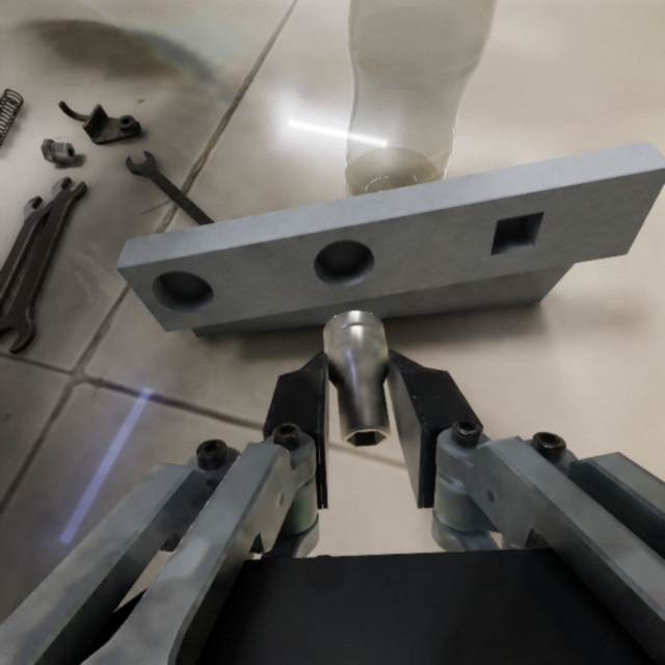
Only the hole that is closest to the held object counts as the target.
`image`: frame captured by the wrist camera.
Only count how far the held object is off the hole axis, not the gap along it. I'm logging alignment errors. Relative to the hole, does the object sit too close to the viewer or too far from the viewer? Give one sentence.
It sits too far from the viewer.
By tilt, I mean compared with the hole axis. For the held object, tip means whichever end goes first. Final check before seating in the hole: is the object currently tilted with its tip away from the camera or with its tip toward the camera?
It is tilted with its tip 1.6° toward the camera.
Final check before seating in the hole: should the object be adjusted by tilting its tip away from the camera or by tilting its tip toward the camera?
It should be adjusted by tilting its tip 1.6° away from the camera.
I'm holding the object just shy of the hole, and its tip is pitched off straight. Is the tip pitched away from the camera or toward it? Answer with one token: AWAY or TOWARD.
TOWARD
